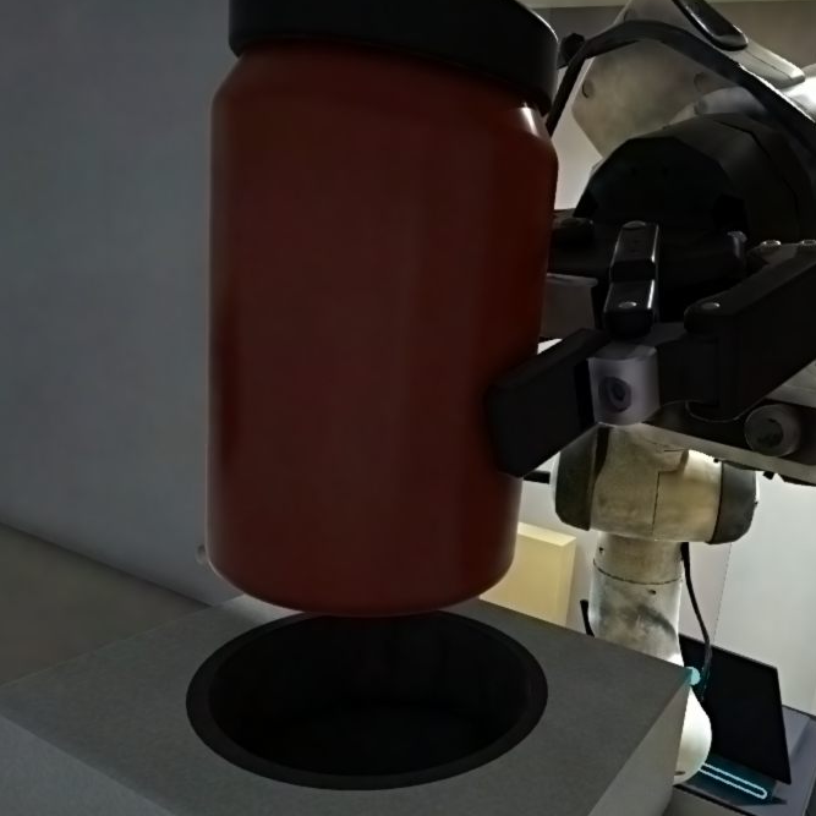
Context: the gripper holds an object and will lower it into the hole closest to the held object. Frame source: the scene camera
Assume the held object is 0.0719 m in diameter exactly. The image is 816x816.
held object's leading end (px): (367, 558)
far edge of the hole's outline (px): (381, 610)
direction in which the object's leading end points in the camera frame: [-0.13, 0.96, 0.23]
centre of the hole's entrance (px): (378, 677)
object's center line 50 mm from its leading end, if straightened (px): (380, 357)
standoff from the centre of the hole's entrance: 25 mm
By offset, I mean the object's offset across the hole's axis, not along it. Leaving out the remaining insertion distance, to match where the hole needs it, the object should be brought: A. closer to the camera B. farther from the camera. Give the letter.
A
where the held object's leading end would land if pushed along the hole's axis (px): (362, 649)
